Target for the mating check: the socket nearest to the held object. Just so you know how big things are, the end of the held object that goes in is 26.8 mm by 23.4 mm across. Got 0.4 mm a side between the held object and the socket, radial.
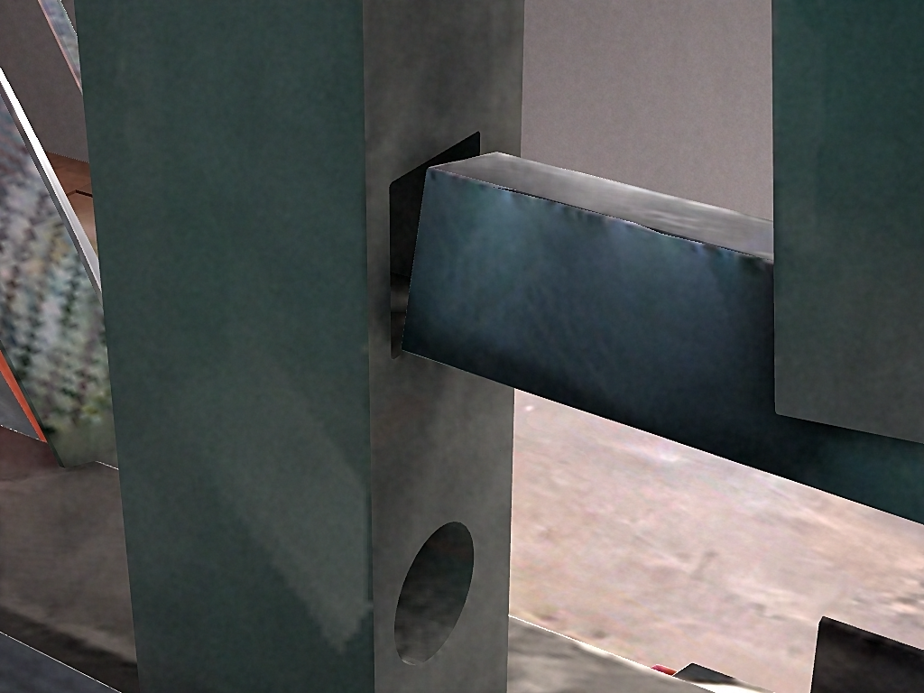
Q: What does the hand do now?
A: Turn the held object 13.1 deg counterclockwise, as seen from its tail end. Then guide it straight in.
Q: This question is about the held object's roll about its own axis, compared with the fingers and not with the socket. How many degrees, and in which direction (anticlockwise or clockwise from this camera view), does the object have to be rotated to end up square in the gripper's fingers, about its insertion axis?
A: 12.6°, anticlockwise
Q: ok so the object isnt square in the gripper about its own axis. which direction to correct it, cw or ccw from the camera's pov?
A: ccw
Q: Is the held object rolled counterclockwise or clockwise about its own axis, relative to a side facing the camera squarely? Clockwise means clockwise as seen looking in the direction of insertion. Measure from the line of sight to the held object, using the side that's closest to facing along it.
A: counterclockwise
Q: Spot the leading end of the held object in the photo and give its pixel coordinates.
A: (446, 248)
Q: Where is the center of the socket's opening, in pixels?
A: (436, 244)
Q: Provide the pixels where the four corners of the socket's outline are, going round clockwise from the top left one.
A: (389, 183), (480, 129), (477, 298), (391, 361)
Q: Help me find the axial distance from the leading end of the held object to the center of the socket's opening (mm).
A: 1.9
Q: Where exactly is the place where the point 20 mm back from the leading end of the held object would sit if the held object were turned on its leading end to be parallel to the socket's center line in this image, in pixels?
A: (568, 280)
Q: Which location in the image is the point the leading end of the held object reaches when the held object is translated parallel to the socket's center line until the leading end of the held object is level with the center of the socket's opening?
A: (435, 245)
